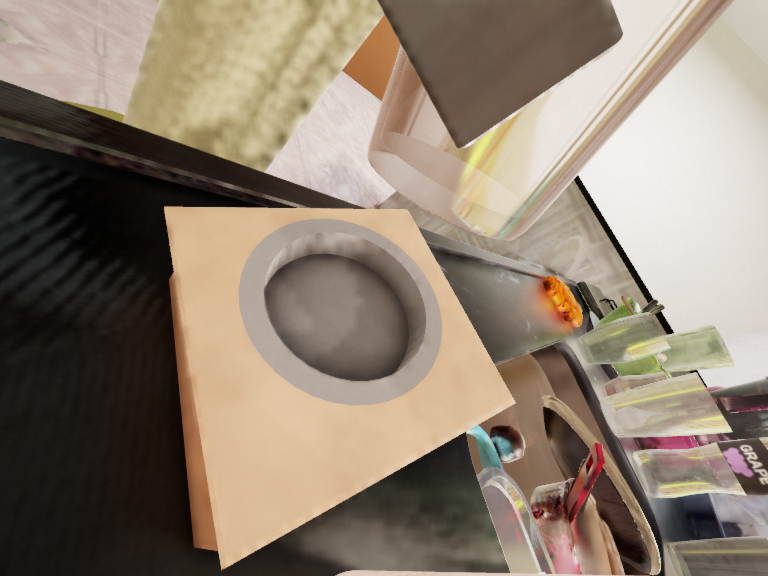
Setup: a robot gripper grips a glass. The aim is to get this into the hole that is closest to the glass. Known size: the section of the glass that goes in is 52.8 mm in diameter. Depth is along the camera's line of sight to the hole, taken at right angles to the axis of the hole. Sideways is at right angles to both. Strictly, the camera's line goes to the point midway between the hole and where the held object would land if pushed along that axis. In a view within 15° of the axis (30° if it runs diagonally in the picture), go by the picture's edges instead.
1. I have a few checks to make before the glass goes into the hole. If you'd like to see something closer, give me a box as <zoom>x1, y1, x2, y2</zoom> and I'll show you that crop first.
<zoom>100, 40, 530, 470</zoom>
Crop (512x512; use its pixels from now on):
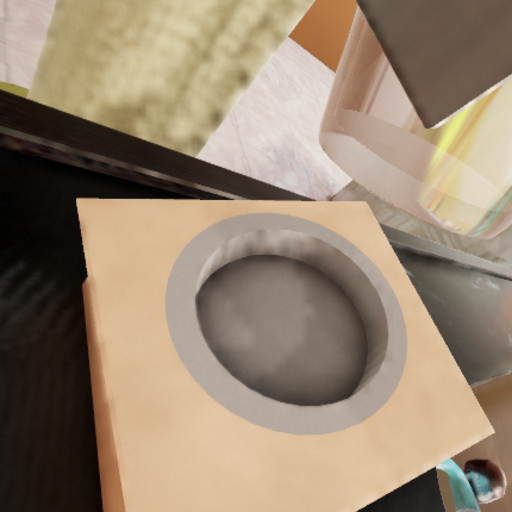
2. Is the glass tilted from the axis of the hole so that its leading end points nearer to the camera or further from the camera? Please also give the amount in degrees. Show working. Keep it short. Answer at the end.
If it were straight, the glass would be seen about 62° from end-on
It's seen about 76° from end-on
Its tail end leans 76 - 62 = 14° further from the camera, so its leading end points nearer to the camera
Answer: 14° nearer
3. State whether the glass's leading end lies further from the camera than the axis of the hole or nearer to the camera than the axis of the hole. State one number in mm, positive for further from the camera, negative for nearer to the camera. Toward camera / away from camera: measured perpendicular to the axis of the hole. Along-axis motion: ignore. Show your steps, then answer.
Leading end at (409, 182), hole at (301, 306)
Gap along the axis ≈ 33.7 mm
Pushed straight in, it lands at (350, 261)
Its miss has a component of 64.3 px further from the camera
Scale that way ≈ 2.48 px/mm
Offset = 64.3 / 2.48 = 25.9 mm
Answer: 25.9
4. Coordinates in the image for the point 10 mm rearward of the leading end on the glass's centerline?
(430, 144)
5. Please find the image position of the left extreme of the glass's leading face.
(322, 134)
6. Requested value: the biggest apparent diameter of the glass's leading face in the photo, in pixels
205
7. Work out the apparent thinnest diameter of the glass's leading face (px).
53
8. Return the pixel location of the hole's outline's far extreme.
(341, 251)
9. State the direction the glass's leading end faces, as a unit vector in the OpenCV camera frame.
[-0.40, 0.73, 0.55]
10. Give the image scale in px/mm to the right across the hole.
3.7
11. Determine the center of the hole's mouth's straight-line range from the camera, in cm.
10.1 cm
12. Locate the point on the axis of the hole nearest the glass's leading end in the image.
(357, 223)
